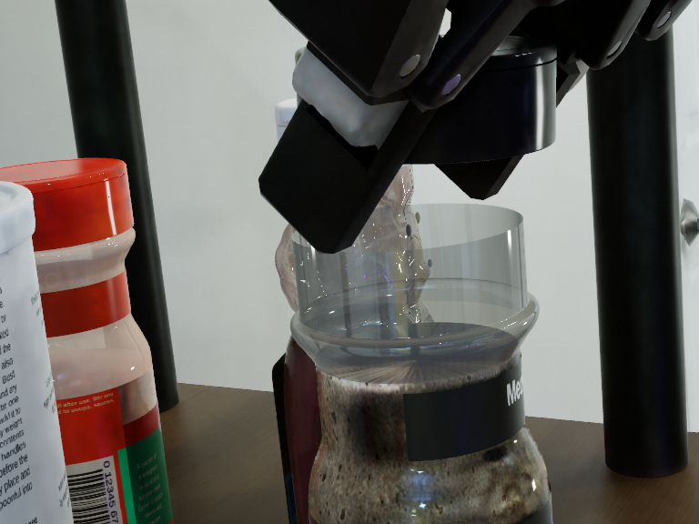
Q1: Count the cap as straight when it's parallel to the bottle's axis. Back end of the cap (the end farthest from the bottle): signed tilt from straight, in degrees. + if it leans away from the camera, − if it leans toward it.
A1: -2°

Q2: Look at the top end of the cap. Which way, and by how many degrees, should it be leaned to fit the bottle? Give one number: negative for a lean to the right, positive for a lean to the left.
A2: +3°

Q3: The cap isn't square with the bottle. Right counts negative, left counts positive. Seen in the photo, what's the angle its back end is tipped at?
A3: -3°

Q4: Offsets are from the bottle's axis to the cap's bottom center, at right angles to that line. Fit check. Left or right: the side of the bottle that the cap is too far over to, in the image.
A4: Right
